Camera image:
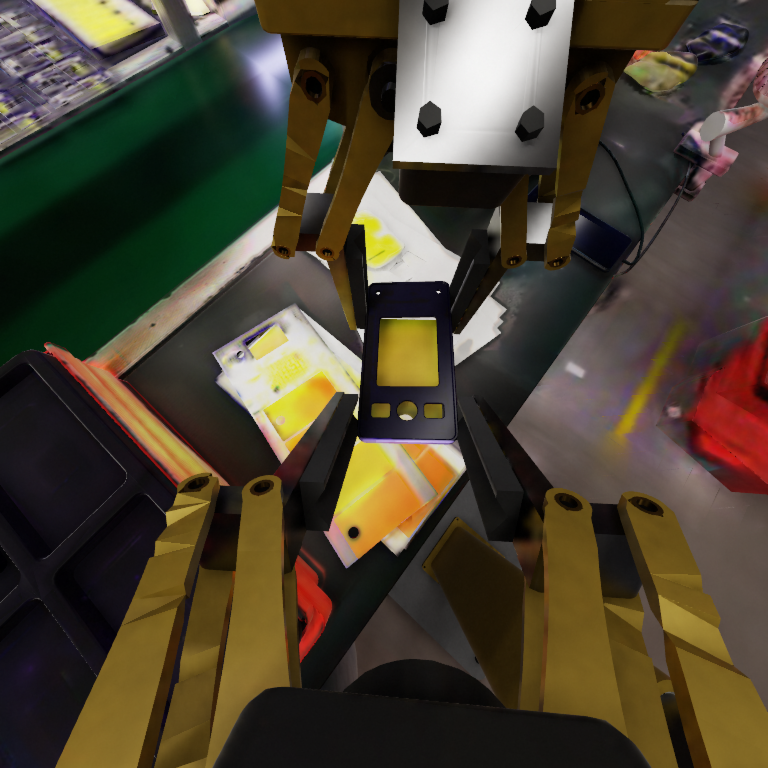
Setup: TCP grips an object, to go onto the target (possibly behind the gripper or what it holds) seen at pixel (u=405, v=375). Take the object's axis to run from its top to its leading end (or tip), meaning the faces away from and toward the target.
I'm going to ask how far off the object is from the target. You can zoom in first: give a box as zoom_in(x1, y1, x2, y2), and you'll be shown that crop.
zoom_in(290, 230, 590, 530)
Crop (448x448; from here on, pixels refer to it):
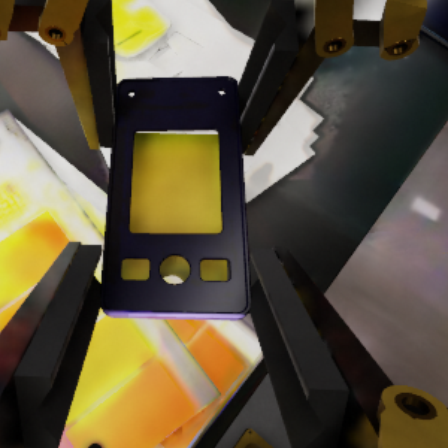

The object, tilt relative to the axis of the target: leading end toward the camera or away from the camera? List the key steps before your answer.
If it were straight, the object would be seen about 23° from end-on
It's seen about 28° from end-on
Its top leans 28 - 23 = 5° away from the camera, so its leading end points toward the camera
So: toward

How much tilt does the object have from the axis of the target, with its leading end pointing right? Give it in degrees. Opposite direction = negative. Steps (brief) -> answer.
Leading end at [175, 189]
10 mm back along its center line: [175, 177]
If it were straight, that would be at [177, 179]
The difference has a component of 2.6 px left
At about 2.65 px/mm, that's 2.6 / 2.65 = 1.0 mm
Its top leans asin(1.0 / 10) = 6° that way, so its leading end points right
So: 6

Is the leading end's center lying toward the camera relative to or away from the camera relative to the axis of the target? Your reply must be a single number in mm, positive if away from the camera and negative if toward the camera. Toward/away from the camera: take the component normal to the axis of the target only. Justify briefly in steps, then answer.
Leading end at [175, 189], target at [172, 217]
Gap along the axis ≈ 11.6 mm
Pushed straight on, it lands at [173, 199]
Its miss has a component of 17.6 px away from the camera
Scale that way ≈ 2.22 px/mm
Offset = 17.6 / 2.22 = 7.9 mm
So: 7.9

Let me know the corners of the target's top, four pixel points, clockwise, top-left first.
[122, 131], [224, 134], [229, 316], [113, 312]

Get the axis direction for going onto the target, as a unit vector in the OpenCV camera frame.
[-0.01, 0.29, 0.96]

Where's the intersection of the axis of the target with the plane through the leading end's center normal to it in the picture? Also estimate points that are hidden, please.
[174, 208]
